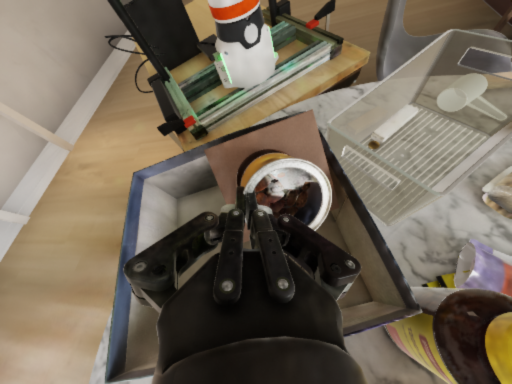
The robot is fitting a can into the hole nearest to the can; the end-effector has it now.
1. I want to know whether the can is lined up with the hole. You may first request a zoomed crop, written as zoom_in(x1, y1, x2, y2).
zoom_in(210, 120, 340, 250)
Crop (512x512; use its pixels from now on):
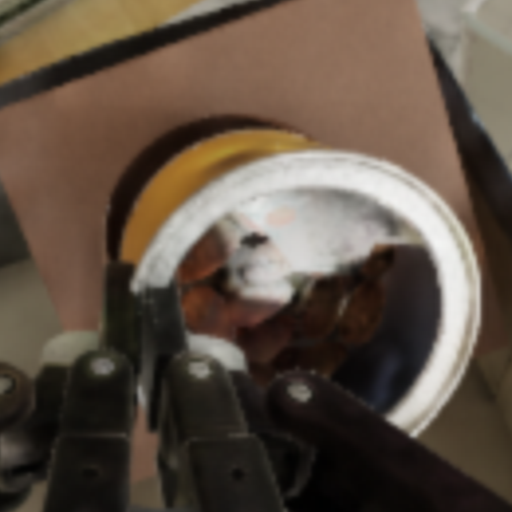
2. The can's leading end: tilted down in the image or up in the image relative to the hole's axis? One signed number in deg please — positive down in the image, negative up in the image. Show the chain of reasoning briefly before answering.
Leading end at [252, 262]
50 mm back along its center line: [299, 318]
If it were straight, that would be at [283, 298]
The difference has a component of 20.7 px down in the image
At about 3.88 px/mm, that's 20.7 / 3.88 = 5.3 mm
Its back end leans asin(5.3 / 50) = 6° that way, so its leading end points up in the image
Answer: -6
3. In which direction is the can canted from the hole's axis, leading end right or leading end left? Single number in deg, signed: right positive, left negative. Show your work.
Leading end at [252, 262]
50 mm back along its center line: [299, 318]
If it were straight, that would be at [283, 298]
The difference has a component of 17.0 px right
At about 3.95 px/mm, that's 17.0 / 3.95 = 4.3 mm
Its back end leans asin(4.3 / 50) = 5° that way, so its leading end points left
Answer: -5
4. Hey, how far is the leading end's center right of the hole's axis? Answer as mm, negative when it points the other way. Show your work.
Leading end at [252, 262], hole at [234, 247]
Gap along the axis ≈ 6.5 mm
Pushed straight in, it lands at [249, 259]
Its miss has a component of 15.5 px right
Scale that way ≈ 3.05 px/mm
Offset = 15.5 / 3.05 = 5.1 mm
Answer: 5.1
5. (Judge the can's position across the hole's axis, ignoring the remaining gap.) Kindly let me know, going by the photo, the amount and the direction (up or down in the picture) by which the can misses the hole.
Down, 3.8 mm
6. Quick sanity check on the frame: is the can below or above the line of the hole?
Below
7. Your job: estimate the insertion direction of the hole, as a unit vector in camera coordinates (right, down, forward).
[-0.06, -0.21, 0.98]
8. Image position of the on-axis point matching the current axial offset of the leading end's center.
[236, 250]
